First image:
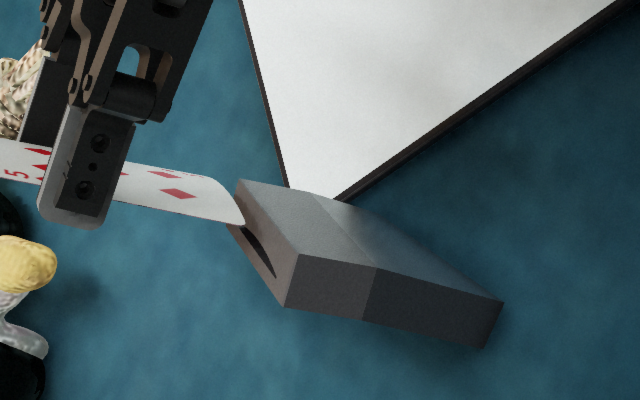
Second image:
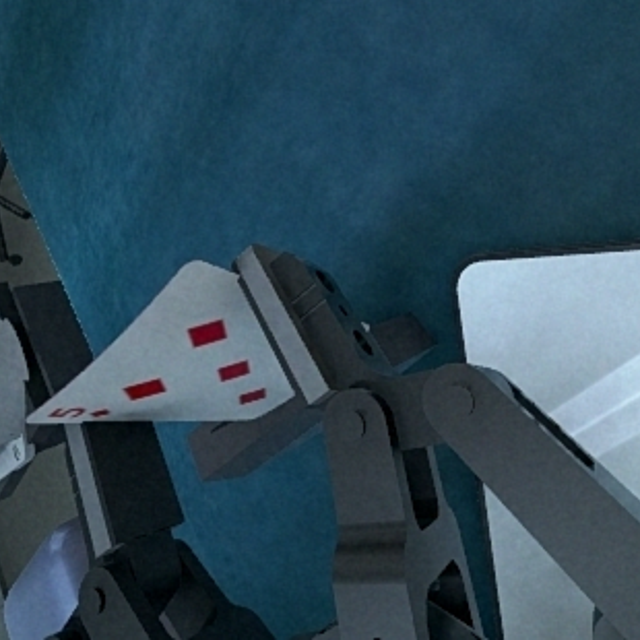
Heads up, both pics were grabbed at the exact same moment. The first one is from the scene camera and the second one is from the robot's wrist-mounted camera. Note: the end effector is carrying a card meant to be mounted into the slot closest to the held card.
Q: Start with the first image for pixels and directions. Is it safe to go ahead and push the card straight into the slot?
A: No. Move the card 14.4 mm down in the image and 19.3 mm toward the camera. Then push it straight in.
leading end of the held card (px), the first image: [228, 197]
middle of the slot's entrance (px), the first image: [256, 244]
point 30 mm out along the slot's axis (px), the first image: [172, 229]
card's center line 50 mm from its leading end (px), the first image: [90, 171]
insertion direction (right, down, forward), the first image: [0.92, 0.18, 0.35]
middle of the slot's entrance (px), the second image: [265, 394]
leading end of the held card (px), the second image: [311, 378]
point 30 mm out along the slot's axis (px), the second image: [212, 389]
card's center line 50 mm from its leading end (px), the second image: [217, 364]
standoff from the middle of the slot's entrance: 6.9 mm
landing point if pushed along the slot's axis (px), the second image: [321, 379]
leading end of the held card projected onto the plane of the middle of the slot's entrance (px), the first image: [247, 201]
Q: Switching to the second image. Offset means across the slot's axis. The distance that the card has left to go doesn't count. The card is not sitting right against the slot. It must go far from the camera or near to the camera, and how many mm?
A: Far from the camera, by 23.0 mm.
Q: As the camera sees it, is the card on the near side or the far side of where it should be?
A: the near side
